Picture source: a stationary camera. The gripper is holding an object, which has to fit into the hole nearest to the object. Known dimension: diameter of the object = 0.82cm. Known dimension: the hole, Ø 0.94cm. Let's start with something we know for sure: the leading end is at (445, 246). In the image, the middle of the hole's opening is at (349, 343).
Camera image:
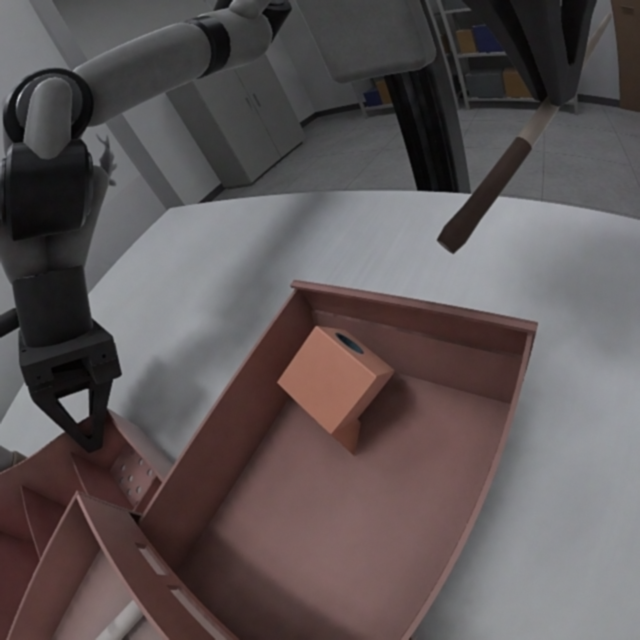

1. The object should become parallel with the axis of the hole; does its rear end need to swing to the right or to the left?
left
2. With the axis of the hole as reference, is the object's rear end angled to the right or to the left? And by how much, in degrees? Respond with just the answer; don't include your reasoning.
right, 5 degrees
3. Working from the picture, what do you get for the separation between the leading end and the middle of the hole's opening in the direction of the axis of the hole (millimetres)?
42.1 mm
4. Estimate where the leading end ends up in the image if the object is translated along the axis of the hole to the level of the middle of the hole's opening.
(366, 358)
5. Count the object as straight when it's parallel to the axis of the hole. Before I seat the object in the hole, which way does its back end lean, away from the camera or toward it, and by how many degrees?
Toward the camera, by 4 degrees.
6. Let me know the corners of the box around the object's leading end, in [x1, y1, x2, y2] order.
[435, 239, 454, 254]
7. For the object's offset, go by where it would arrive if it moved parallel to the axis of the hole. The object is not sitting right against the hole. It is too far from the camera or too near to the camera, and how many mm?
Too near to the camera, by 3.7 mm.
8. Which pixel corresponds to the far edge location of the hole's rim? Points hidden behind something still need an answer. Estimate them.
(351, 341)
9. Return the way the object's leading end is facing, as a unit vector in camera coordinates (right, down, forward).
[-0.60, 0.75, 0.28]
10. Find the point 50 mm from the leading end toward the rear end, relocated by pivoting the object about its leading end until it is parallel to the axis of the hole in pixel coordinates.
(516, 132)
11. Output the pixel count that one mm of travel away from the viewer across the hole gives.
0.6
